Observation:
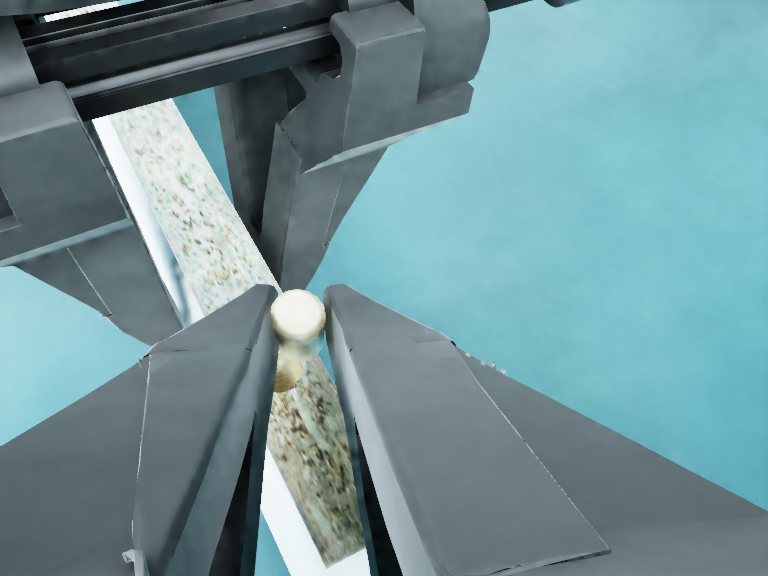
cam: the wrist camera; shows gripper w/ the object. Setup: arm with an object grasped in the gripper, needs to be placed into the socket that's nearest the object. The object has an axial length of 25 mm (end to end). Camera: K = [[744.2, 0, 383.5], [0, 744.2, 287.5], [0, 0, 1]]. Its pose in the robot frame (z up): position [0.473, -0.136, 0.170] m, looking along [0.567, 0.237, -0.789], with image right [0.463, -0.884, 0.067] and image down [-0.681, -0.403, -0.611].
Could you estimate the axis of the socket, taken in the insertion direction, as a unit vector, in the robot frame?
[0.00, 0.00, -1.00]
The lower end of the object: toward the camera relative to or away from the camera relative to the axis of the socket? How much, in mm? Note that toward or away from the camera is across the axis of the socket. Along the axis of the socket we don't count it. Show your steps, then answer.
Leading end at (299, 341), socket at (280, 372)
Gap along the axis ≈ 8.7 mm
Pushed straight in, it lands at (300, 368)
Its miss has a component of 2.3 px away from the camera
Scale that way ≈ 4.76 px/mm
Offset = 2.3 / 4.76 = 0.5 mm
Answer: away, 0.5 mm
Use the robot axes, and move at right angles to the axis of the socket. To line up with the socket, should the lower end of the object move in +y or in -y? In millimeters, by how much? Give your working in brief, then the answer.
Move right ≈ -3.7 mm, along [0.57, -0.82, 0.00]
Move away from the camera ≈ -0.5 mm, along [0.82, 0.57, 0.00]
y: -3.7 × -0.82 + -0.5 × 0.57 = 2.7 mm
Answer: +y, 2.7 mm
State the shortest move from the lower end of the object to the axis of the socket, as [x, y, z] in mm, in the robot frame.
[-2.5, 2.8, 0.0]
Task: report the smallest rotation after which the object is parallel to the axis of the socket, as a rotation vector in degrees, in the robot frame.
[-13, 20, 0]
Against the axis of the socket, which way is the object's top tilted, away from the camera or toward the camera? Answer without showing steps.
toward
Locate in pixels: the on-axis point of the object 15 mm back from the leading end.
(298, 325)
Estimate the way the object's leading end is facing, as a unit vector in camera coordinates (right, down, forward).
[-0.10, 0.24, 0.97]
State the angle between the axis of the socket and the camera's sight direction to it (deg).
31°
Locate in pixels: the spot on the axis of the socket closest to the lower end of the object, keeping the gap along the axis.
(278, 345)
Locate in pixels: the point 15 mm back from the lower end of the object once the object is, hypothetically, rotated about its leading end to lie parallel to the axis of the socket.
(297, 288)
